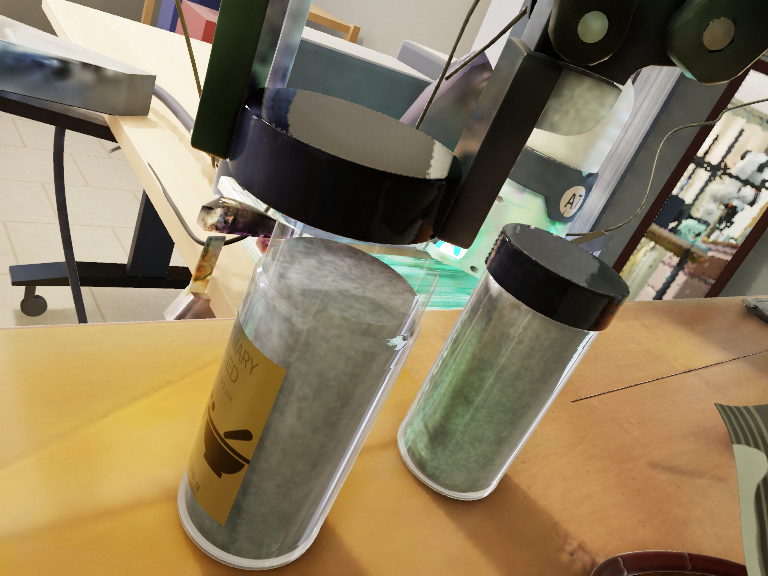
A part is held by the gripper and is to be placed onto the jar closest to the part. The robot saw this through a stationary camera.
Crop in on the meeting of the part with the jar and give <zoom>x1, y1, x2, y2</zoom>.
<zoom>70, 30, 500, 460</zoom>
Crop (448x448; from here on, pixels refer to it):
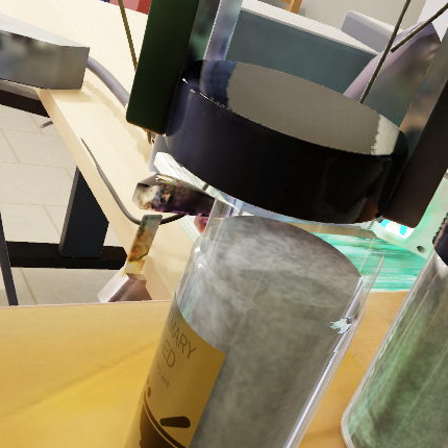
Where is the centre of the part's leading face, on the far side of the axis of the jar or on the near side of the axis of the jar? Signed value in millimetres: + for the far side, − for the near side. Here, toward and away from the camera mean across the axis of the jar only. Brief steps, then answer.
Lower end at (280, 166), jar at (289, 257)
Gap along the axis ≈ 21.8 mm
Pushed straight on, it lands at (244, 259)
Its miss has a component of 18.3 px to the near side
Scale that way ≈ 2.06 px/mm
Offset = 18.3 / 2.06 = 8.9 mm
Answer: -8.9
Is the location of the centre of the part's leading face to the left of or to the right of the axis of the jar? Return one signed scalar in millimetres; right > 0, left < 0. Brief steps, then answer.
Lower end at (280, 166), jar at (289, 257)
Gap along the axis ≈ 21.8 mm
Pushed straight on, it lands at (244, 259)
Its miss has a component of 40.7 px left
Scale that way ≈ 4.62 px/mm
Offset = 40.7 / 4.62 = 8.8 mm
Answer: -8.8
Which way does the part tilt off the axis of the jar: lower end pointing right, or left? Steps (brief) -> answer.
Lower end at (280, 166)
10 mm back along its center line: (295, 118)
If it were straight, that would be at (298, 119)
The difference has a component of 3.1 px left
At about 5.37 px/mm, that's 3.1 / 5.37 = 0.6 mm
Its upper end leans asin(0.6 / 10) = 3° that way, so its lower end points right
Answer: Right
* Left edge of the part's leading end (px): (170, 127)
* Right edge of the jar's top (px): (364, 288)
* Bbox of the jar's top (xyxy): [209, 215, 363, 307]
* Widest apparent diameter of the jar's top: 164 px
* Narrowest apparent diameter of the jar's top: 71 px
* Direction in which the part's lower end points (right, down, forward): [-0.32, 0.83, 0.46]
